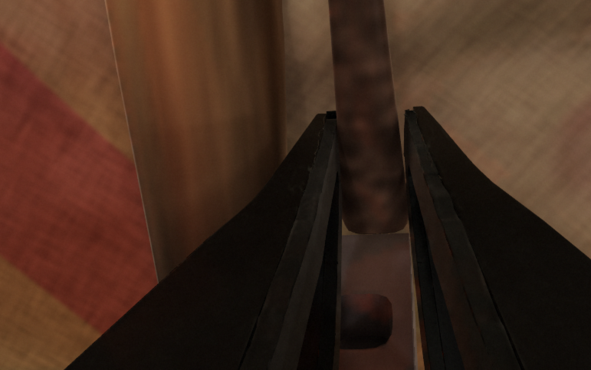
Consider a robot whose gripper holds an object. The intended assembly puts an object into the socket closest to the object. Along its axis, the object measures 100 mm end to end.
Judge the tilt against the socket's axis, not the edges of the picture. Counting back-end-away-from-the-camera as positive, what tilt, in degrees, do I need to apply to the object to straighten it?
8 degrees
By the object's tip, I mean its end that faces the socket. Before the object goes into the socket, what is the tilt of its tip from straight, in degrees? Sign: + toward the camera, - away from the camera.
-8°
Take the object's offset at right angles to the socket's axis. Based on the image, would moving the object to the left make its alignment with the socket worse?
No
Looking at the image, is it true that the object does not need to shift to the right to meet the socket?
Yes
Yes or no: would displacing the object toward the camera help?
No
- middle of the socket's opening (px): (357, 319)
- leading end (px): (376, 212)
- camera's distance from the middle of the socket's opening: 13.1 cm
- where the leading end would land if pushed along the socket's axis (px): (387, 321)
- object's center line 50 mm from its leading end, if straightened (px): (357, 15)
